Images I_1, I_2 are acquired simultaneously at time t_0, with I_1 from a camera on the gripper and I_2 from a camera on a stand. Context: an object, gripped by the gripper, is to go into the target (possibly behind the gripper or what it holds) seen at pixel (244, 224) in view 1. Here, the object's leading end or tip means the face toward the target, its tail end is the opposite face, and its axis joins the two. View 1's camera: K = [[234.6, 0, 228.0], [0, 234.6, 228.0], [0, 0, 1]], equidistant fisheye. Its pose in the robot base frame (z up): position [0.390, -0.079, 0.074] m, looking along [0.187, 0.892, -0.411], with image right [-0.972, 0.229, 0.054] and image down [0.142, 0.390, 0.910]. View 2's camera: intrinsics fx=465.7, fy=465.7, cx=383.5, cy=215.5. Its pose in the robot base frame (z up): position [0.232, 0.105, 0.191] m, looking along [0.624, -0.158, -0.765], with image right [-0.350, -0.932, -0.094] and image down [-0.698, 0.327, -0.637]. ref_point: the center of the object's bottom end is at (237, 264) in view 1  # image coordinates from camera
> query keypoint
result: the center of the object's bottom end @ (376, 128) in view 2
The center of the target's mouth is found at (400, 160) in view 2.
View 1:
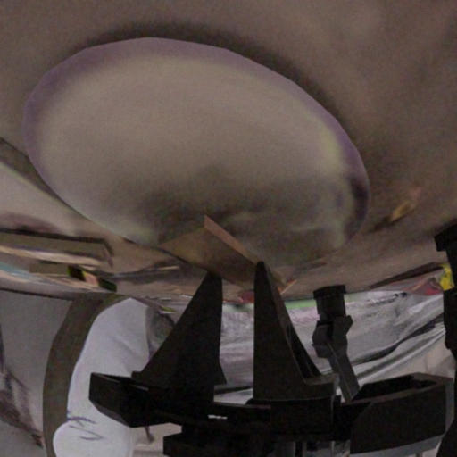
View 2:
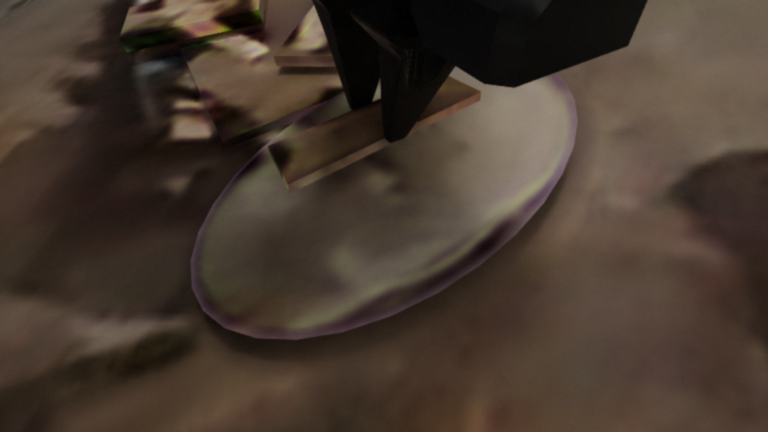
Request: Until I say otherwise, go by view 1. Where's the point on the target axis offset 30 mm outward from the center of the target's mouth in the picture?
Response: (248, 274)
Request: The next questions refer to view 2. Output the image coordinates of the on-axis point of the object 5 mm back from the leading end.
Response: (376, 120)
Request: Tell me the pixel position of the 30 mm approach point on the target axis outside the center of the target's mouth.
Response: (396, 116)
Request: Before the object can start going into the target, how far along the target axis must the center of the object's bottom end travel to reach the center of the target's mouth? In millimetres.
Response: 20.8 mm
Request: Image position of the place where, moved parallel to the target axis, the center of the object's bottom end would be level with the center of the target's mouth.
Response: (380, 157)
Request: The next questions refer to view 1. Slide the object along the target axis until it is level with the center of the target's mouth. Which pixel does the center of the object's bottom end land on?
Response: (235, 232)
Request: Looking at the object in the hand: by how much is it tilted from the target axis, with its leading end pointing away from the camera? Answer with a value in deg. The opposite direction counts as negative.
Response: 3
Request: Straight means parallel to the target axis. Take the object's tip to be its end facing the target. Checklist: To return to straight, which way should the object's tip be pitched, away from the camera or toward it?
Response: The tip should be pitched 3° toward the camera.
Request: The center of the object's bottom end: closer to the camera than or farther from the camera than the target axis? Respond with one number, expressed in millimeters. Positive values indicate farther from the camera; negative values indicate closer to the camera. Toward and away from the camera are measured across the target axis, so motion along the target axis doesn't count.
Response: 10.1
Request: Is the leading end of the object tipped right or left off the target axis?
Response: right
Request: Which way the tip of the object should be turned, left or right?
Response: It should be turned to the left.
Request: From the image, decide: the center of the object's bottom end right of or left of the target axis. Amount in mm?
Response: 5.8 mm left
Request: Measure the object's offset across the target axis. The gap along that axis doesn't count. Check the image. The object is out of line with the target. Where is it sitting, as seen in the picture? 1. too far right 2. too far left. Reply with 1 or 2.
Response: 2
